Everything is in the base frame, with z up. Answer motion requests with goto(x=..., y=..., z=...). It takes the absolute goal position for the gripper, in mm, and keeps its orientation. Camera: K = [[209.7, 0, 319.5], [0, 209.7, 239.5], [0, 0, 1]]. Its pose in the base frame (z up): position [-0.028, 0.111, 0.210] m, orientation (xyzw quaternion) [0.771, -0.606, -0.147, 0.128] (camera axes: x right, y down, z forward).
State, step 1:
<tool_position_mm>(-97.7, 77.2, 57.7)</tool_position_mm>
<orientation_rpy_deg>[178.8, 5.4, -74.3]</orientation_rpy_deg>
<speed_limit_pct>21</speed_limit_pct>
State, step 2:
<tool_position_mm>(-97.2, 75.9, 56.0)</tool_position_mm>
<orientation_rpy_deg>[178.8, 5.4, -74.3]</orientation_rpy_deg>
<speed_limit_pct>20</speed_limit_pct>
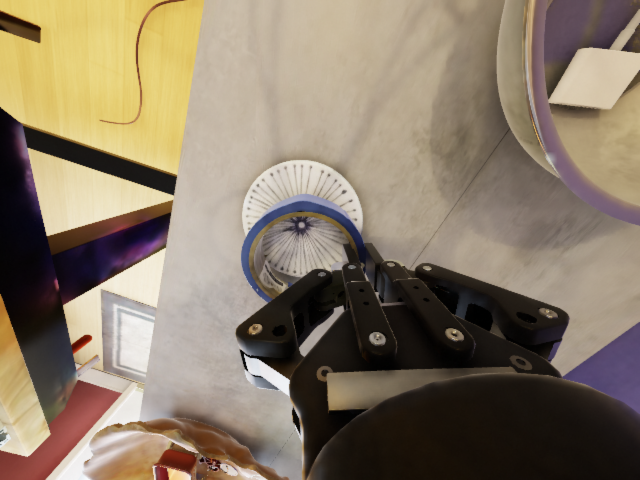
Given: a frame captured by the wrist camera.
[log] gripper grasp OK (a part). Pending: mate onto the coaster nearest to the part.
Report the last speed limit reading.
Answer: 20%

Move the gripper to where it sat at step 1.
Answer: goto(x=-97.7, y=77.2, z=57.7)
